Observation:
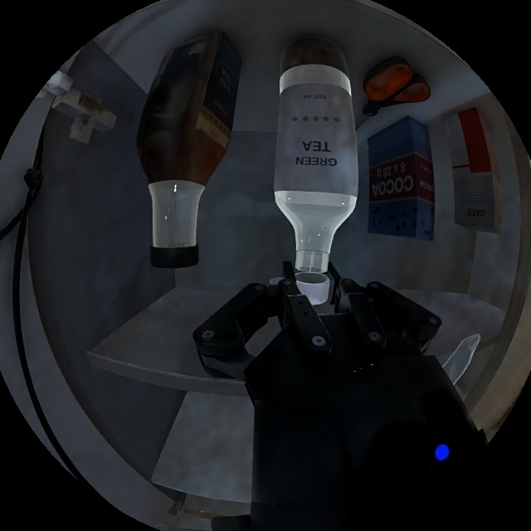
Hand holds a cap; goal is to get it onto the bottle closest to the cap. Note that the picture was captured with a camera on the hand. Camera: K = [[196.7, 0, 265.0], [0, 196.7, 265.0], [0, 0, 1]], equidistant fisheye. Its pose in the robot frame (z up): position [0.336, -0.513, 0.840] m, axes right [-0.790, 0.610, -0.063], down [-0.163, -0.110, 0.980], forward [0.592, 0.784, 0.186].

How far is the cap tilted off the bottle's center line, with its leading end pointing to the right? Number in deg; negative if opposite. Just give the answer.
-3

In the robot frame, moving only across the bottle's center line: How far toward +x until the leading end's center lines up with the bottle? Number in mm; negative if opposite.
1

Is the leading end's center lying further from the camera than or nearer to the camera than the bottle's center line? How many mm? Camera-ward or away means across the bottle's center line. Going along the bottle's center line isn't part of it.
Hard to tell from this view: somewhere between 3 mm nearer and 15 mm further. I'd look again from closer, or from another side.

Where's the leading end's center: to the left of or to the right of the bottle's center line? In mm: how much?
1 mm right

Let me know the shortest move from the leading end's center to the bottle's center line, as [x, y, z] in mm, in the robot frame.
[0.5, -0.1, 0.0]

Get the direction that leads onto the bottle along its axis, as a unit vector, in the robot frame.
[0.00, 0.00, -1.00]

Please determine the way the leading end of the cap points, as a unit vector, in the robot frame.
[0.01, -0.10, -0.99]

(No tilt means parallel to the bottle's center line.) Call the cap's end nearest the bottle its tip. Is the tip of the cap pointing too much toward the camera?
Yes

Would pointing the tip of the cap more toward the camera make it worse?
Yes
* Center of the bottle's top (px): x=311, y=269
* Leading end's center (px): x=310, y=277
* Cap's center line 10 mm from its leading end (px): x=309, y=289
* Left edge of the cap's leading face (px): x=291, y=276
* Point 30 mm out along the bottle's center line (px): x=306, y=305
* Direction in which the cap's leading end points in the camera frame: [0.00, -0.97, -0.26]
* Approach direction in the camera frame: [0.06, -0.98, -0.19]
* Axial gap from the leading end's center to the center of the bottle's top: 7 mm
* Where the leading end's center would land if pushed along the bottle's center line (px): x=311, y=269
